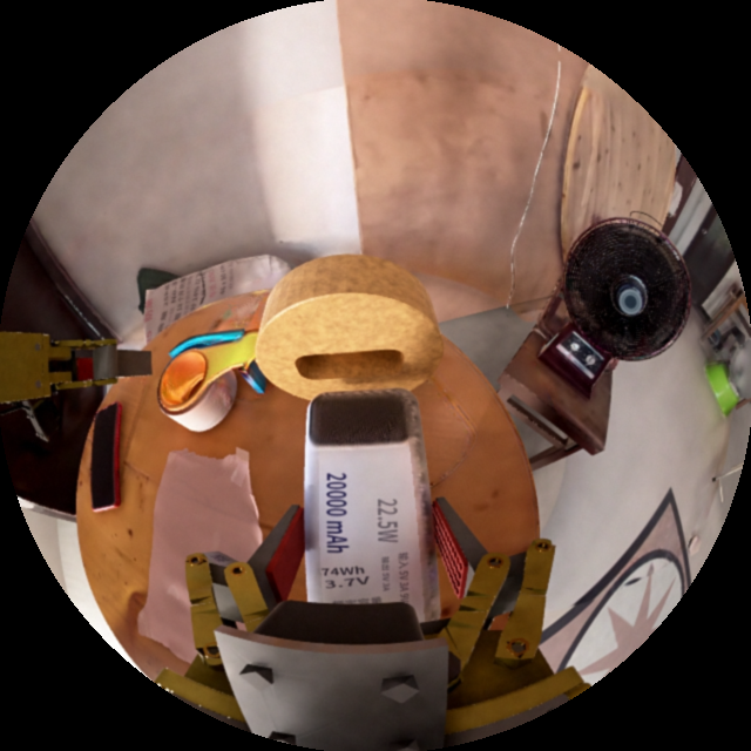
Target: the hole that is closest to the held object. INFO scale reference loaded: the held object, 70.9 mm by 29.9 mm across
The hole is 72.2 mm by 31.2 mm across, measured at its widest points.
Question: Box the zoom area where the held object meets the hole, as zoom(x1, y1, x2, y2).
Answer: zoom(140, 290, 510, 660)
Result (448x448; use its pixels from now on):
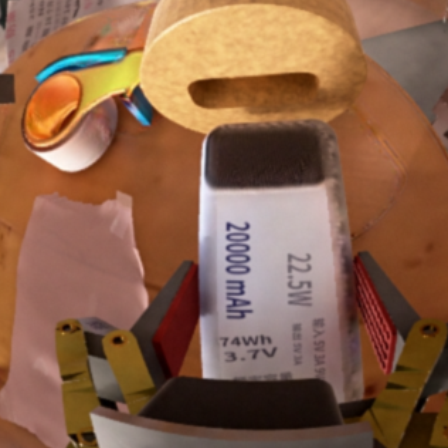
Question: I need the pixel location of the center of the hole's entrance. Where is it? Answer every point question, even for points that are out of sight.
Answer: (253, 92)
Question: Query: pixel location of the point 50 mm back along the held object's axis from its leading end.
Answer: (273, 219)
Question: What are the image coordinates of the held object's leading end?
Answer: (269, 128)
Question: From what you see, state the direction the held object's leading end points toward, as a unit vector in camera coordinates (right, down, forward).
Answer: [-0.06, -0.85, 0.52]
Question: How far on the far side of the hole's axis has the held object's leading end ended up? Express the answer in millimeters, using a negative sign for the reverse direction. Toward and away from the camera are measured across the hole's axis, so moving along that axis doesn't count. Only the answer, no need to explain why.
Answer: 10
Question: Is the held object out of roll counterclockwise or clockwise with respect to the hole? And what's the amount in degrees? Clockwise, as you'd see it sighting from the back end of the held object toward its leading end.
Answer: 0°
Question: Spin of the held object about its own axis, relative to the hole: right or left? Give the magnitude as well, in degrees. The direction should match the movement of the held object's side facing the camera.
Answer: 0°
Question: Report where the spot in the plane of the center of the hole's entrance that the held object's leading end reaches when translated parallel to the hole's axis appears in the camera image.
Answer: (268, 101)
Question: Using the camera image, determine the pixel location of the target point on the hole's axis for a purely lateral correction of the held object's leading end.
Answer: (254, 120)
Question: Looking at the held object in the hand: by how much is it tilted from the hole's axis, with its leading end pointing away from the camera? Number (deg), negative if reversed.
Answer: 1
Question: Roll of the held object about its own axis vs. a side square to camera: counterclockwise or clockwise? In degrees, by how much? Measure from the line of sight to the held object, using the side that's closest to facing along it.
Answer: Counterclockwise, 2°
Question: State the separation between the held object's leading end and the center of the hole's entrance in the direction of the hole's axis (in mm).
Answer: 18 mm
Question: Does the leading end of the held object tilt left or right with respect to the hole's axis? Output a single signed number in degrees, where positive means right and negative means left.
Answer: 1
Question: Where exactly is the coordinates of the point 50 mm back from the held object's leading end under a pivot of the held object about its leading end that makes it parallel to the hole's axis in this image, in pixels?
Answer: (274, 219)
